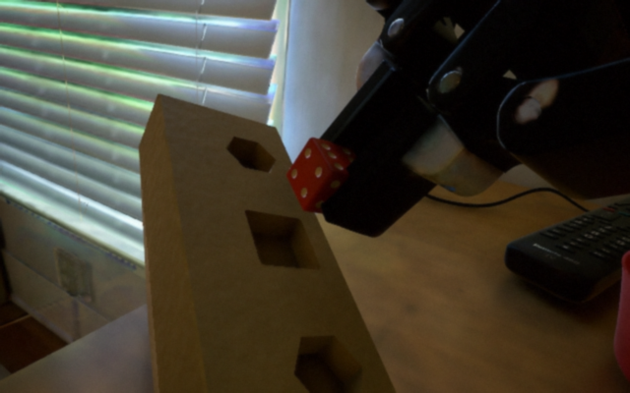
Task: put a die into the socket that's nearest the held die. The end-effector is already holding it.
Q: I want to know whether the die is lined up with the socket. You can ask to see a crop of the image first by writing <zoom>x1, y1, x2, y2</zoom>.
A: <zoom>190, 110, 360, 280</zoom>
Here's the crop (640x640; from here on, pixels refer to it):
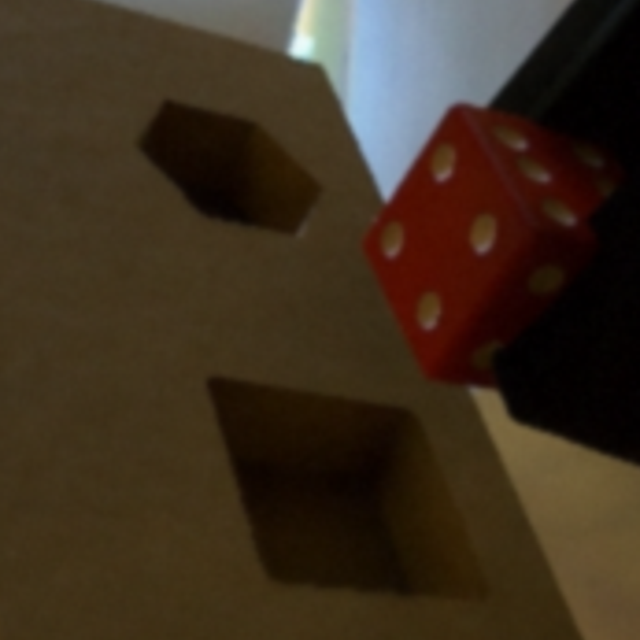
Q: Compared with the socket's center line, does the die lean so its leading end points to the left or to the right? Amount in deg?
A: 1 degree right
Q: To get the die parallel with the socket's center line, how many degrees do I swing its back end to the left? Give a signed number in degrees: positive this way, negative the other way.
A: -1
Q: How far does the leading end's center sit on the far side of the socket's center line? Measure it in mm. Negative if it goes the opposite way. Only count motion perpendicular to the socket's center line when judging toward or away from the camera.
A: 3
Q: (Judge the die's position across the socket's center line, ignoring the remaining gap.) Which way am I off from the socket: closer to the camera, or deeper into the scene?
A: Deeper into the scene.
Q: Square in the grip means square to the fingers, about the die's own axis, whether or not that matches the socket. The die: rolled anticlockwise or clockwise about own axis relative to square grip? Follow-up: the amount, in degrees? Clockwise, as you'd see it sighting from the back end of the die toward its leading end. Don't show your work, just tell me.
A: 5 degrees anticlockwise
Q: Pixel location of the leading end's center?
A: (467, 325)
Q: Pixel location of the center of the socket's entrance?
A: (348, 487)
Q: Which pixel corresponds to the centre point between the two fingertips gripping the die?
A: (554, 337)
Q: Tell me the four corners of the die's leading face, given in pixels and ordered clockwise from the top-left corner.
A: (354, 244), (504, 270), (581, 406), (424, 389)
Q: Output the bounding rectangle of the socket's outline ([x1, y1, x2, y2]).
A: [203, 374, 496, 601]
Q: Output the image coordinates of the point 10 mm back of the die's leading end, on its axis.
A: (536, 224)
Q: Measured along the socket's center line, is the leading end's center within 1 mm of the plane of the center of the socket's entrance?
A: No
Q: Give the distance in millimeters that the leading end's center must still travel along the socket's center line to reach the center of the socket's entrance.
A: 16 mm
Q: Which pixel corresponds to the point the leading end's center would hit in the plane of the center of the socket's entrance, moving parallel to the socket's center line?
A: (366, 470)
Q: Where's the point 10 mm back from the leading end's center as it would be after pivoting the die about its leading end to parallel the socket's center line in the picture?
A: (537, 225)
